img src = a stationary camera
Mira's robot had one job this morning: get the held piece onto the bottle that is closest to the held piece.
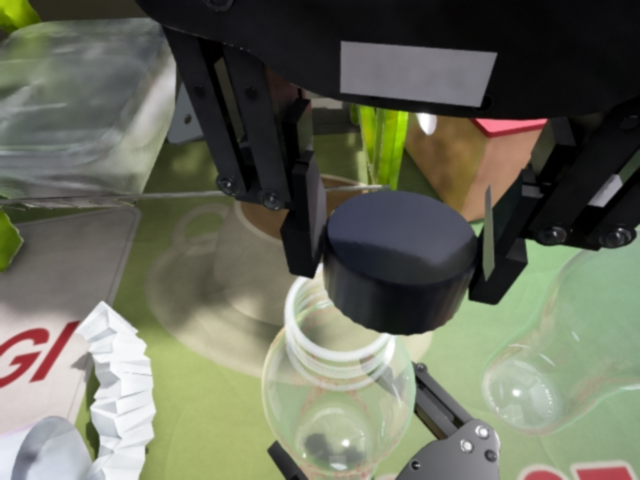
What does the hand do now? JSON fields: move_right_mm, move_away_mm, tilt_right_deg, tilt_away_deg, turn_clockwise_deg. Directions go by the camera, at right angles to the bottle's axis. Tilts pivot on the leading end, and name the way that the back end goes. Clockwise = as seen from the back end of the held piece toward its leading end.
{"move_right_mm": -13.7, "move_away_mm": -8.2, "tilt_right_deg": 0, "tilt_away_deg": -10, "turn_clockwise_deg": 0}
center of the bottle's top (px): (340, 303)
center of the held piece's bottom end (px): (391, 277)
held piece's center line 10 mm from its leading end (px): (396, 252)
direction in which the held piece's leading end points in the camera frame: [-0.01, 0.76, 0.65]
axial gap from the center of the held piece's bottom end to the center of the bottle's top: 5.3 mm
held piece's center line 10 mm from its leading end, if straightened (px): (395, 256)
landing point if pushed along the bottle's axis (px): (389, 287)
